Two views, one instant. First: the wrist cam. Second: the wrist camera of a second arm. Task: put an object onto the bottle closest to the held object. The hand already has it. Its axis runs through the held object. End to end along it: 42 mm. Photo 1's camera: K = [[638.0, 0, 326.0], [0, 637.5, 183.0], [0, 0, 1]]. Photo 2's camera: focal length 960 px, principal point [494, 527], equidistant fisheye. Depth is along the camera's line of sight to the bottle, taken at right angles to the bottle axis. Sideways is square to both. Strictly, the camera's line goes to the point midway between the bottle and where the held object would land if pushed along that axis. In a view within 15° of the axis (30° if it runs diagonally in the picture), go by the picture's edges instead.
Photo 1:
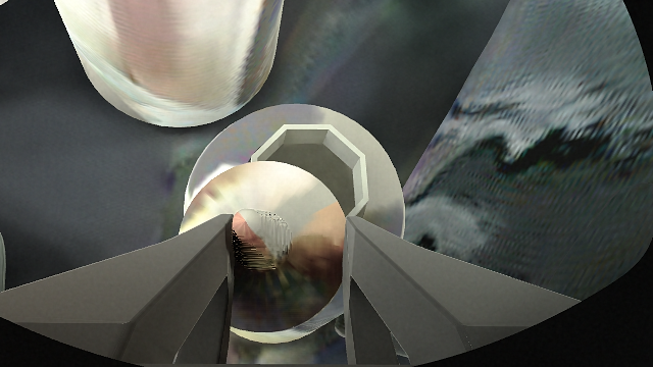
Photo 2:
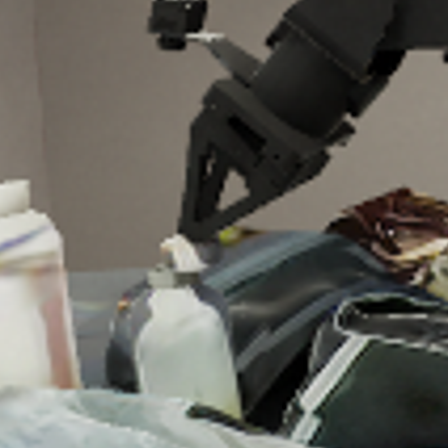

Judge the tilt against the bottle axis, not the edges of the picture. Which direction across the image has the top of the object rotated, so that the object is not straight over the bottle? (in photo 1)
Left
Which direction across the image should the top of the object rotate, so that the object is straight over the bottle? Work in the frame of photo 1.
Right
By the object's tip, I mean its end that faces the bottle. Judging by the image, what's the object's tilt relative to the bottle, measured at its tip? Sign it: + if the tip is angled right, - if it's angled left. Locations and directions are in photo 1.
8°
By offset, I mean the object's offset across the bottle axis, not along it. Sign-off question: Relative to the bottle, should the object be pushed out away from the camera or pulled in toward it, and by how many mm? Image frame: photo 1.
Out away from the camera, 23 mm
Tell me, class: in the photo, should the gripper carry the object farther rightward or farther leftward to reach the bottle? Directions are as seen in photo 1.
It should carry it farther rightward.
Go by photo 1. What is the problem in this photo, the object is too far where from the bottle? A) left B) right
A
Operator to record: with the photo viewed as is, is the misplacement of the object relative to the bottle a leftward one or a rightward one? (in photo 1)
Leftward
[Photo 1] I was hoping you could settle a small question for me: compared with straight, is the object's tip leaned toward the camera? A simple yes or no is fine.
No
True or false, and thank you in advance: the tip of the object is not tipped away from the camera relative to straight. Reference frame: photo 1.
False
